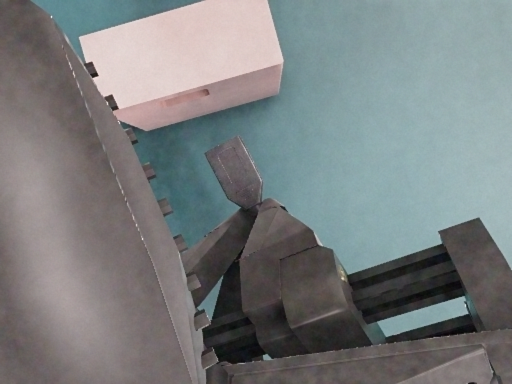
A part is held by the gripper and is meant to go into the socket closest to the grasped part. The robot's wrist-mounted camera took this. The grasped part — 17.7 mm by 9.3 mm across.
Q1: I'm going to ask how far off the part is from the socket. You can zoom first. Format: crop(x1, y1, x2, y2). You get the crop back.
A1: crop(80, 10, 300, 230)
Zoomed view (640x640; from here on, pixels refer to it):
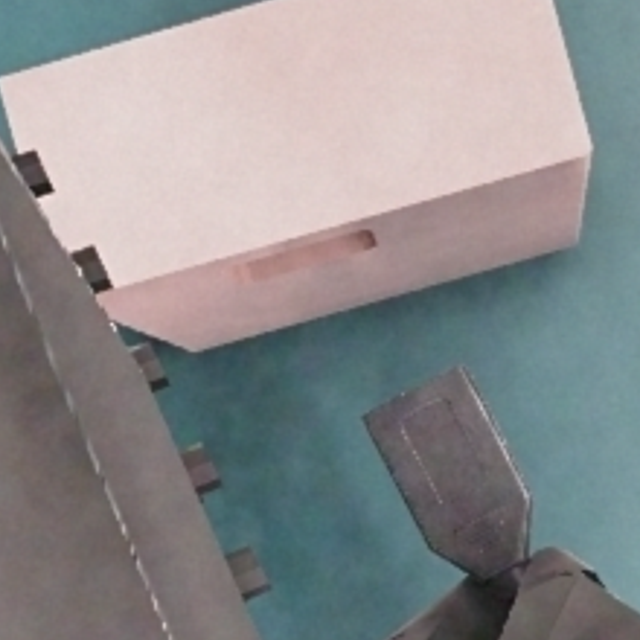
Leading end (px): (413, 389)
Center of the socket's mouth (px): (302, 257)
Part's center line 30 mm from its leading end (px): (504, 565)
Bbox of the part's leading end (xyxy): [358, 360, 465, 417]
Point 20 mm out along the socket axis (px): (339, 389)
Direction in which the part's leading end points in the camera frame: [-0.46, -0.89, -0.04]
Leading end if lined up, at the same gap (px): (343, 405)
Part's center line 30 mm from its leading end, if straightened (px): (466, 580)
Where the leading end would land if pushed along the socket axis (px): (373, 245)
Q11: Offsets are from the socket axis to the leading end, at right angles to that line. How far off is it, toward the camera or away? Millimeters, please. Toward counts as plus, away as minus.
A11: -3.5 mm
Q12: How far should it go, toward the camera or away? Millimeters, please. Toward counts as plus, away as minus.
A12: +3.5 mm
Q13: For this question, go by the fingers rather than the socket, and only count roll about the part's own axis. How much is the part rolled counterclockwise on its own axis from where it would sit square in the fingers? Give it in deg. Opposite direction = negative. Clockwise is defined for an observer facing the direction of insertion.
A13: -15.4
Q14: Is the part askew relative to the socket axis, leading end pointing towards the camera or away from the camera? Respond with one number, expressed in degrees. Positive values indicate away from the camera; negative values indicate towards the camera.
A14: -0.2
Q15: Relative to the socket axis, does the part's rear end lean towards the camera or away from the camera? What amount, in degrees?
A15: Away, 0.2°
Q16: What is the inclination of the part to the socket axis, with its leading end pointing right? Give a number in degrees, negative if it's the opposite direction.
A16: -11.9
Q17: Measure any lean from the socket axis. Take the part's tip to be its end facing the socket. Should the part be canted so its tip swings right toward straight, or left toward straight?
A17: Right
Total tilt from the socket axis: 11.9°
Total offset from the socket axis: 11.2 mm
